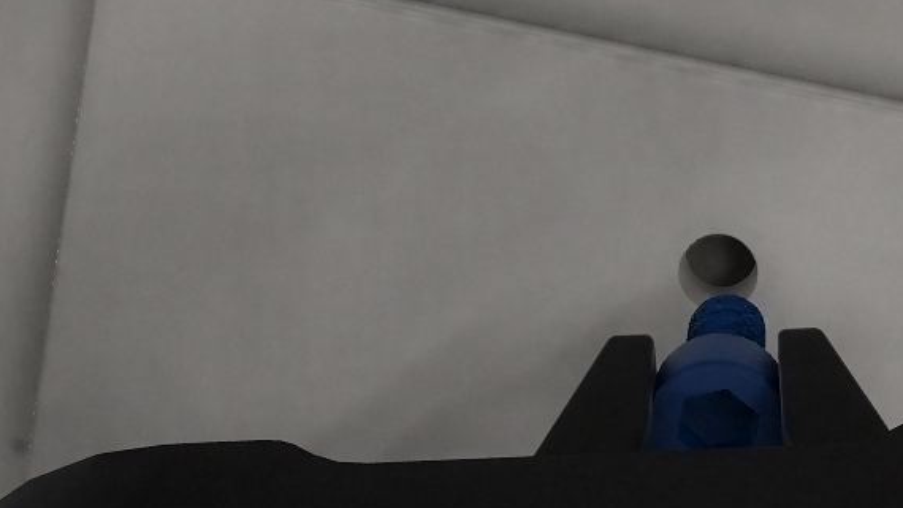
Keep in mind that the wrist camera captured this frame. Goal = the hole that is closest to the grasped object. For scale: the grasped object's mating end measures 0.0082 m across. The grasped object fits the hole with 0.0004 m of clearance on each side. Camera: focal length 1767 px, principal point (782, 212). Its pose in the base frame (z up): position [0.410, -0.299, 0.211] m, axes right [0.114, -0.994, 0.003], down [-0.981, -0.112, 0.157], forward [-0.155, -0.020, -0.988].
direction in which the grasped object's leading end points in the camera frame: [0.00, -0.24, 0.97]
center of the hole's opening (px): (718, 273)
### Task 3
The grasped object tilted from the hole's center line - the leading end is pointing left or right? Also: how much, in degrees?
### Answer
0.4 degrees right
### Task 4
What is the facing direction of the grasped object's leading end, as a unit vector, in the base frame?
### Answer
[0.09, 0.00, -1.00]
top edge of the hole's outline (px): (717, 234)
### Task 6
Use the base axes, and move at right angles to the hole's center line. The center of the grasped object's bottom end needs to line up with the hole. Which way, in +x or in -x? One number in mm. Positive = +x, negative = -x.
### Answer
2.4
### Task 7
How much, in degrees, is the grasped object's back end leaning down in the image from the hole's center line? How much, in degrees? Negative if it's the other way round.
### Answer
5.0
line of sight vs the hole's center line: 11.2 degrees
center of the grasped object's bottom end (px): (727, 329)
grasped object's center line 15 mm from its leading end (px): (722, 376)
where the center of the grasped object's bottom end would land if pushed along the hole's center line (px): (731, 294)
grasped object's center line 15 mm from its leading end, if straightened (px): (723, 363)
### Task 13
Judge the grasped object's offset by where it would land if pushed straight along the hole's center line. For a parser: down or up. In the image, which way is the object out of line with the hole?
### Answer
down
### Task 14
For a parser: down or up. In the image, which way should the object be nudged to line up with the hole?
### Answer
up
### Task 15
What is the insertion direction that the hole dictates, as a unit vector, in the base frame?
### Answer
[0.00, 0.00, -1.00]
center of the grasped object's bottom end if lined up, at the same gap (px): (712, 305)
